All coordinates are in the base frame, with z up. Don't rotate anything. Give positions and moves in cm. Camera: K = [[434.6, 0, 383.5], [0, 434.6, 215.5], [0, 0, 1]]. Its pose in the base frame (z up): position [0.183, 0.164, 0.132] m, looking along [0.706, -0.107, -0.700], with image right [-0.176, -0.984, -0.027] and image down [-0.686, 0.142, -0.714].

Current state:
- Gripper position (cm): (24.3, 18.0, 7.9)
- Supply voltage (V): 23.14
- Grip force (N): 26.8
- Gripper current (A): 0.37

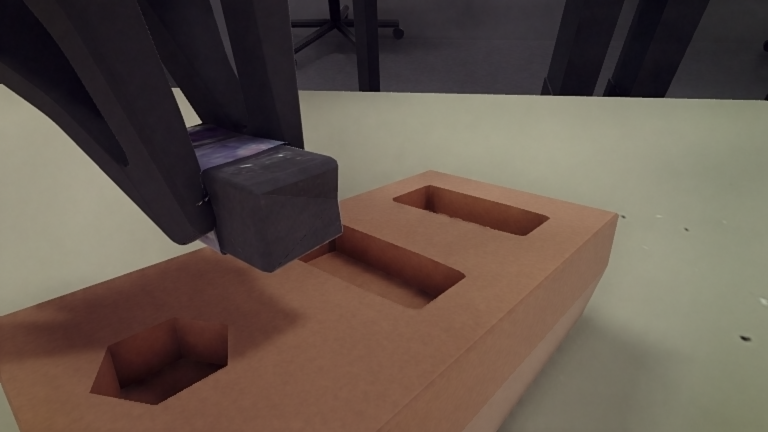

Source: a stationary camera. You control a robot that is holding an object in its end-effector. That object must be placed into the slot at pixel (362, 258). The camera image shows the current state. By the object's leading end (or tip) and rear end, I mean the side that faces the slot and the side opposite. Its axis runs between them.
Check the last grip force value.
26.8 N
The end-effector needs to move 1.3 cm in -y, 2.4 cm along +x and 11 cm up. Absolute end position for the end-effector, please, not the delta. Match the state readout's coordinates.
(26.7, 16.7, 18.9)
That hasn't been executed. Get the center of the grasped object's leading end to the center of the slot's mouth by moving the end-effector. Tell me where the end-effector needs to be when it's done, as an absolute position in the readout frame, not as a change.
(24.7, 15.8, 5.9)
